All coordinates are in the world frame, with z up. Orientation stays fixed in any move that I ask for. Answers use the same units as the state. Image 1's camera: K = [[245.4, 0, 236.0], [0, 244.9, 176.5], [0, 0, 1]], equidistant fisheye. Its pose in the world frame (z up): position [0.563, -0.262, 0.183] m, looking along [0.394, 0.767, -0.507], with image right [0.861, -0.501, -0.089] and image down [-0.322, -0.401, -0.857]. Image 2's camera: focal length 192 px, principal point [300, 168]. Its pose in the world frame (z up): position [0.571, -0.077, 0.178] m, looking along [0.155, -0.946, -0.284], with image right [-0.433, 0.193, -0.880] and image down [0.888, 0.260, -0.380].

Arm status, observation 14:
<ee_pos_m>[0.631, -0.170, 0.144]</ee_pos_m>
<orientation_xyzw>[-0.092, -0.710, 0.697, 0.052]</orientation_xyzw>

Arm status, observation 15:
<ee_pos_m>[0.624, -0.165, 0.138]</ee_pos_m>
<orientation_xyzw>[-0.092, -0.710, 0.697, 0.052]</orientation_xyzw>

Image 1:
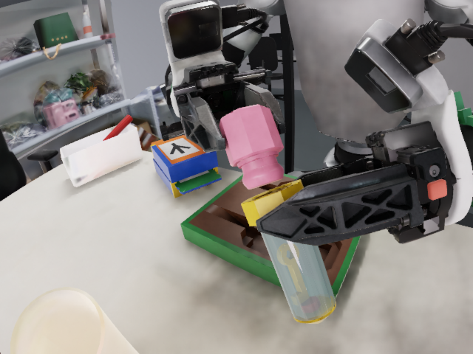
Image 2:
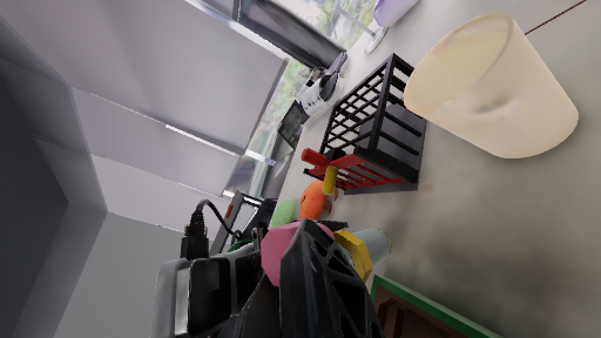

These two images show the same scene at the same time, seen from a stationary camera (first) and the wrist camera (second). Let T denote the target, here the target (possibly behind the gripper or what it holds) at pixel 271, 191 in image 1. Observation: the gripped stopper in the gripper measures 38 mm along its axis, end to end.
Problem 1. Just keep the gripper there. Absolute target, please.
[0.624, -0.165, 0.138]
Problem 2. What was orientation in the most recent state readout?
[-0.092, -0.710, 0.697, 0.052]
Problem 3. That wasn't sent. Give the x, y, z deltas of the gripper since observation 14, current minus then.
[-0.007, 0.005, -0.006]
